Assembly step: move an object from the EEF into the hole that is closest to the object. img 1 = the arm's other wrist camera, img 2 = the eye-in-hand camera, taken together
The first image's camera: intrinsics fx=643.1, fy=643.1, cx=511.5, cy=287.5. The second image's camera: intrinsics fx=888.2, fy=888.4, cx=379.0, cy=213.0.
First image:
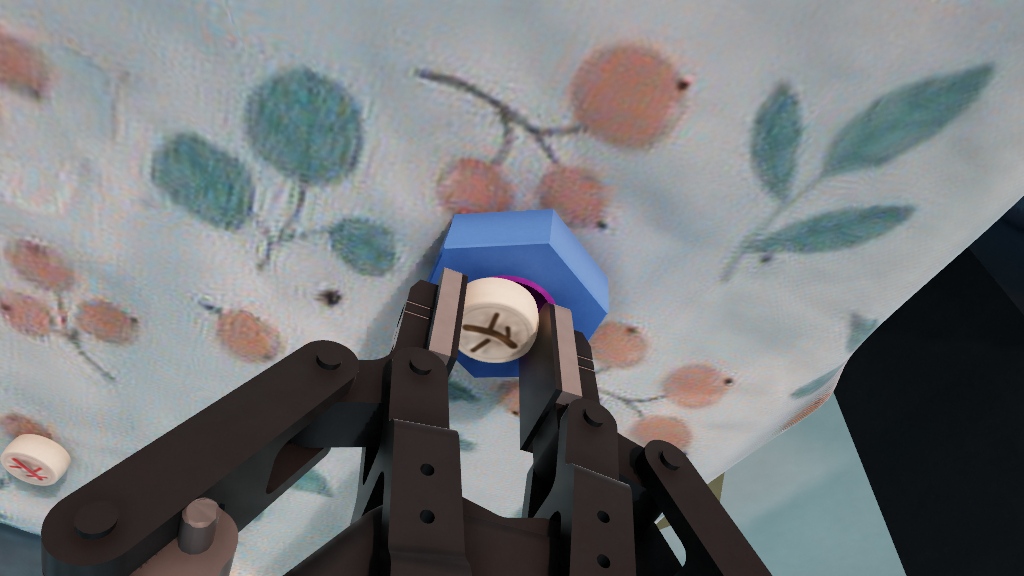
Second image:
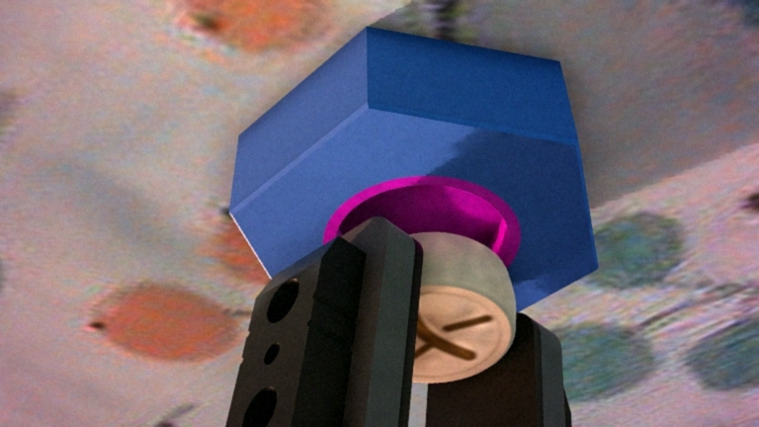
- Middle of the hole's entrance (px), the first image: [508, 316]
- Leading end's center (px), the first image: [494, 309]
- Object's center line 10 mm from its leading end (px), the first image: [492, 333]
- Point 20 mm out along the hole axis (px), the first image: [500, 364]
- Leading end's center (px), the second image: [429, 284]
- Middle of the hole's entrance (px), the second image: [421, 244]
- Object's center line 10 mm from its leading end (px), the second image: [432, 336]
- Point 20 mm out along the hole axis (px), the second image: [428, 357]
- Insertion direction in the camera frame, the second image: [-0.02, -0.75, 0.66]
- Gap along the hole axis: 3.2 mm
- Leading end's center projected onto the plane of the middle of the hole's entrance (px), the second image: [428, 268]
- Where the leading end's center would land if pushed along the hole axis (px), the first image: [496, 302]
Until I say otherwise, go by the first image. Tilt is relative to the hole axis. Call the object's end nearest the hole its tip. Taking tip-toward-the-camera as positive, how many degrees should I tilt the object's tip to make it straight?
-3 degrees
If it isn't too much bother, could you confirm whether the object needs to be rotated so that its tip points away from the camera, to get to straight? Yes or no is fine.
Yes
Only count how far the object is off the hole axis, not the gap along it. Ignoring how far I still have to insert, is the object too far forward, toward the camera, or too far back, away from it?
It's too far forward.
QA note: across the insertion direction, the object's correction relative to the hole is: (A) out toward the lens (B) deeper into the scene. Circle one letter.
B
